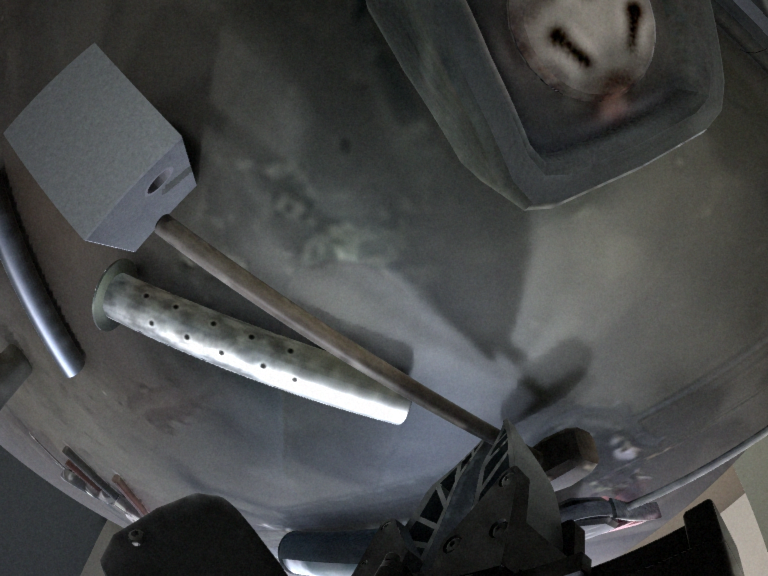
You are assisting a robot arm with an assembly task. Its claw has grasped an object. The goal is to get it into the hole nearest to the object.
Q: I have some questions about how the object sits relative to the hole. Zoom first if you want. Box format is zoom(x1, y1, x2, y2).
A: zoom(80, 130, 250, 300)
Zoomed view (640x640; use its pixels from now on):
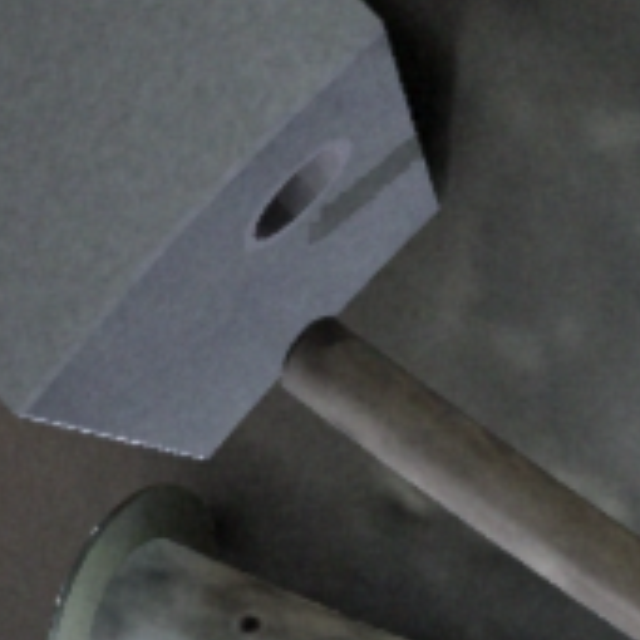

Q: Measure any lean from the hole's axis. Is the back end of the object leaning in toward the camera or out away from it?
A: toward

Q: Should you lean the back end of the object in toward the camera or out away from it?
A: away

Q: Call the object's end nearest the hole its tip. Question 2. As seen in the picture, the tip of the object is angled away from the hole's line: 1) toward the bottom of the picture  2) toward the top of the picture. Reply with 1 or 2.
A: 1

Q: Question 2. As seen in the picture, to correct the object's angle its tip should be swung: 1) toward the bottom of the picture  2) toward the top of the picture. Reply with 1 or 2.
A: 2

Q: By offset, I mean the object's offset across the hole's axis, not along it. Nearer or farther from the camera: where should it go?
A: nearer

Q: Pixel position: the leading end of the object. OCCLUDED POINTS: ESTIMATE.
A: (301, 347)

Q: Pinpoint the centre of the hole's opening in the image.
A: (297, 194)

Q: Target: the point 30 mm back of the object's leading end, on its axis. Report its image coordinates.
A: (585, 545)

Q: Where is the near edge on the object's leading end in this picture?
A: (290, 338)

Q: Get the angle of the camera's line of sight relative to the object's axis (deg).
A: 71°

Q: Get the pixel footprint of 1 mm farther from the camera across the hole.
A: 3.7

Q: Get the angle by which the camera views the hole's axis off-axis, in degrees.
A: 72°

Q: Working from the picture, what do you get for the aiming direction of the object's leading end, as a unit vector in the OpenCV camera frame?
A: [-0.79, -0.54, -0.28]

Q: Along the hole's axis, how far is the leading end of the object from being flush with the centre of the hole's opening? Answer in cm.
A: 0.74 cm

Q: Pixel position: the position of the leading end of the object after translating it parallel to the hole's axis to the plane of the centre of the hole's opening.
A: (245, 287)

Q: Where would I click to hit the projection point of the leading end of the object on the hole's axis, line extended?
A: (357, 256)
